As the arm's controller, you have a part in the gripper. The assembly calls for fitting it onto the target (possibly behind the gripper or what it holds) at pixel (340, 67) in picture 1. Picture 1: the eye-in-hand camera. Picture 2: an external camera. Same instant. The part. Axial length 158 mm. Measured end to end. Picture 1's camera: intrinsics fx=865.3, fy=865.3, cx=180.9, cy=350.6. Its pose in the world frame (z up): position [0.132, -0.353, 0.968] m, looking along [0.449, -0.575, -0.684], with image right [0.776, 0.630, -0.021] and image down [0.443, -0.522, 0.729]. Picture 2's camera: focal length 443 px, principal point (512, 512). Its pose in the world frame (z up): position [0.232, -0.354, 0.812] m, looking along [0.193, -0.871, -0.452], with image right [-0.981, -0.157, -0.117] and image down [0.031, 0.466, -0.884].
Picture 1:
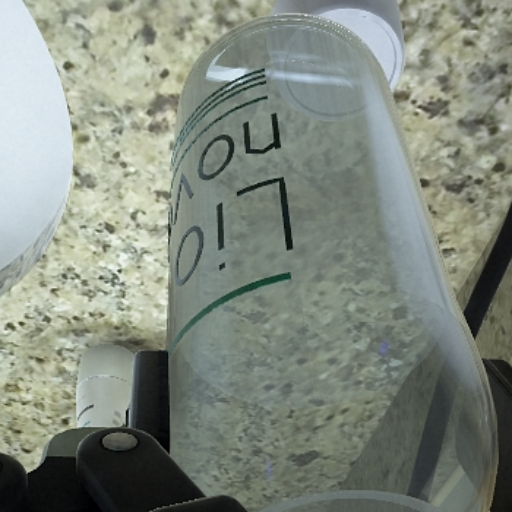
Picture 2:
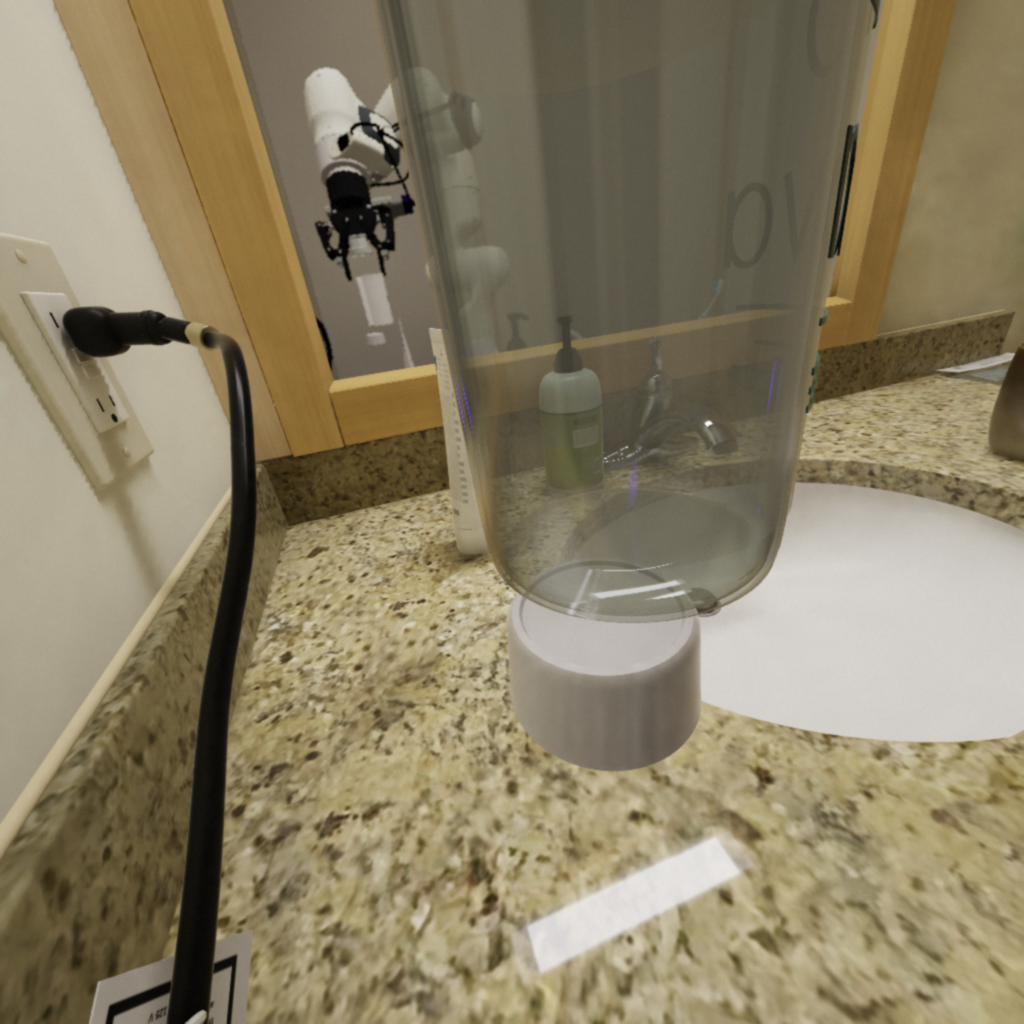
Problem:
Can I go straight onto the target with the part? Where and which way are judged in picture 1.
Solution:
No. Move the part 16.7 mm right and 5.9 mm toward the camera. Then slide it straight on.
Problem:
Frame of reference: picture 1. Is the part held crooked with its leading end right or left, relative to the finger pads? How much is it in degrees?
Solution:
0 degrees
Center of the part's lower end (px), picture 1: (281, 108)
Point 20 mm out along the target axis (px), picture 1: (348, 108)
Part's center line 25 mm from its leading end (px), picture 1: (288, 164)
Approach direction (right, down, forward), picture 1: [0.02, -0.73, 0.68]
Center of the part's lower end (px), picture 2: (622, 539)
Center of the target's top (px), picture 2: (598, 606)
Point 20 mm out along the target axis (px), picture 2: (595, 507)
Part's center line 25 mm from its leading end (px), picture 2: (618, 421)
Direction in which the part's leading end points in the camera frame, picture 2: [0.14, 0.89, 0.44]
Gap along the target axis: 3.7 mm
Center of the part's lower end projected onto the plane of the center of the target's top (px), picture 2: (623, 554)
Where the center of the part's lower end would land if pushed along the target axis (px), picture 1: (280, 100)
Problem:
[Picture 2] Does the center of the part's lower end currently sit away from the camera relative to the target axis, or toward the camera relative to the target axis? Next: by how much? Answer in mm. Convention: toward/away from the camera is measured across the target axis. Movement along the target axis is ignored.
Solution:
17.0 mm away
